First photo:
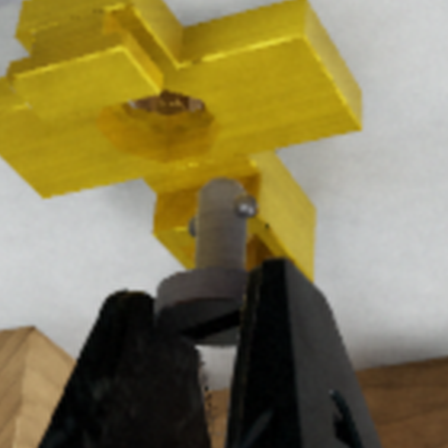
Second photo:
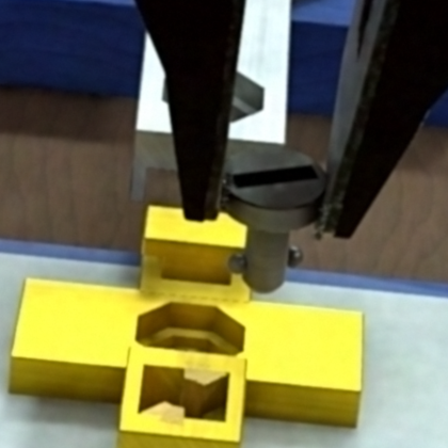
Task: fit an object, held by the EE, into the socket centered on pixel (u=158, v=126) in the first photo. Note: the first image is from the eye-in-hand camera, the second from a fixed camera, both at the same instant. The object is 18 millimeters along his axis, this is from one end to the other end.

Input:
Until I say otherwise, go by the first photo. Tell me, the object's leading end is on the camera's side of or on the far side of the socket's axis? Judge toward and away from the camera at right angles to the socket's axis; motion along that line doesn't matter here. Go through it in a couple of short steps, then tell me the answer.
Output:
The first photo: leading end at (223, 184), socket at (158, 126)
The second photo: leading end at (262, 286), socket at (190, 333)
Let g be the gap along the axis, d the offset away from the first photo's camera, and s the offset to the right in the first photo
s ≈ 8.7 mm
In the first photo it looks 6.0 mm out along the axis: 0.81 g + 0.58 d - 0.02 s = 6.0
In the second photo it looks 7.4 mm out along the axis: 0.83 g - 0.48 d - 0.28 s = 7.4
Solving: g = 10.0 mm, d = -3.3 mm
Answer: Camera's side

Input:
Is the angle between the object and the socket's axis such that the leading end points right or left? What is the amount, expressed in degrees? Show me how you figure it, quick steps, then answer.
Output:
Leading end at (223, 184)
10 mm back along its center line: (220, 259)
If it were straight, that would be at (217, 256)
The difference has a component of 2.8 px right
At about 8.62 px/mm, that's 2.8 / 8.62 = 0.3 mm
Its back end leans asin(0.3 / 10) = 2° that way, so its leading end points left
Answer: Left, 2°

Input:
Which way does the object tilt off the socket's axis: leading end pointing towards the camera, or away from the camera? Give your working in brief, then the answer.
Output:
Leading end at (223, 184)
10 mm back along its center line: (220, 259)
If it were straight, that would be at (217, 256)
The difference has a component of 3.0 px away from the camera
At about 4.27 px/mm, that's 3.0 / 4.27 = 0.7 mm
Its back end leans asin(0.7 / 10) = 4° that way, so its leading end points towards the camera
Answer: Towards
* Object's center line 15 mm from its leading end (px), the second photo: (271, 196)
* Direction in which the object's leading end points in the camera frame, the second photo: [-0.09, 0.79, 0.61]
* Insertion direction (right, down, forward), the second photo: [-0.10, 0.83, 0.54]
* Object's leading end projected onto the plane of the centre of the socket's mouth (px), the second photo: (255, 346)
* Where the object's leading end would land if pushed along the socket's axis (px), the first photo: (228, 118)
